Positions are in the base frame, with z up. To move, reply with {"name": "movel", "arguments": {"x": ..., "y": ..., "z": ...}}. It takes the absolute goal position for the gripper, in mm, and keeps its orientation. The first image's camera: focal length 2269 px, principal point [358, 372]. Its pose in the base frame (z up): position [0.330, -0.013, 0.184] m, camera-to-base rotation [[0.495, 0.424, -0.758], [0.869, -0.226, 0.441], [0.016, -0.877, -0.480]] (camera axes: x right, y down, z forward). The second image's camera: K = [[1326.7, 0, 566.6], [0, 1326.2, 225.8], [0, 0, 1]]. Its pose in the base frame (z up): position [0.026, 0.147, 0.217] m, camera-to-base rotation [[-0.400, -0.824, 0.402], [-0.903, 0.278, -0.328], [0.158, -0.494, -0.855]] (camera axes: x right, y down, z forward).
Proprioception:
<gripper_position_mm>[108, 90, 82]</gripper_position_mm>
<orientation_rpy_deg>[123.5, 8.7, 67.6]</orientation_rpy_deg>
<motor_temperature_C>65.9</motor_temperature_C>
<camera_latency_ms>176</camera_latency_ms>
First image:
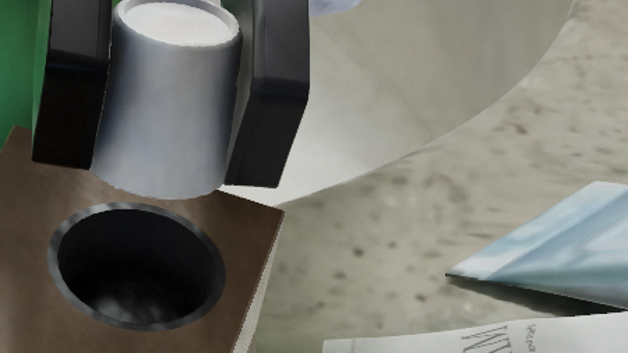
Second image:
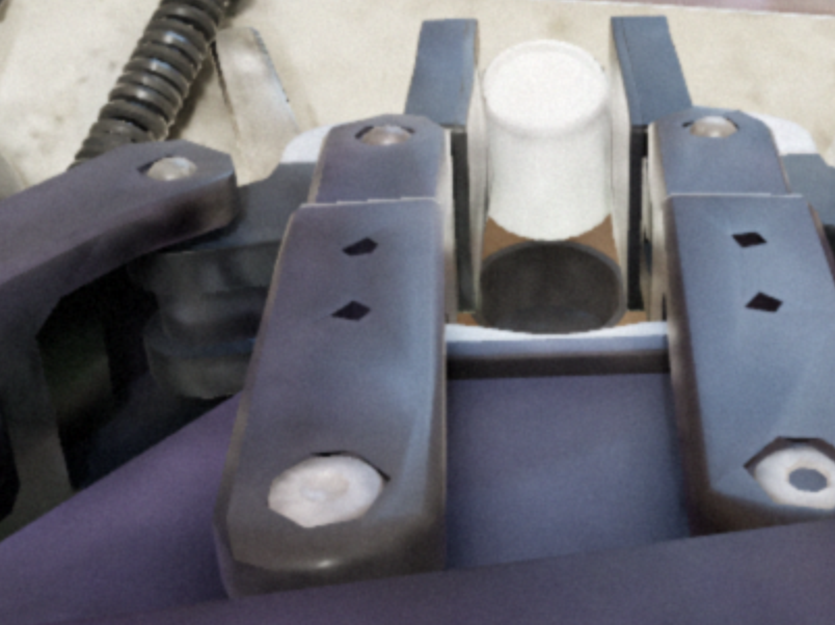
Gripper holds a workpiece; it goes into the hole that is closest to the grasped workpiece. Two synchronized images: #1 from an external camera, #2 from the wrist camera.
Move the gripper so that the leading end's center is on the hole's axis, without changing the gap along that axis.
{"name": "movel", "arguments": {"x": 108, "y": 90, "z": 82}}
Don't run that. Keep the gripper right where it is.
{"name": "movel", "arguments": {"x": 108, "y": 90, "z": 82}}
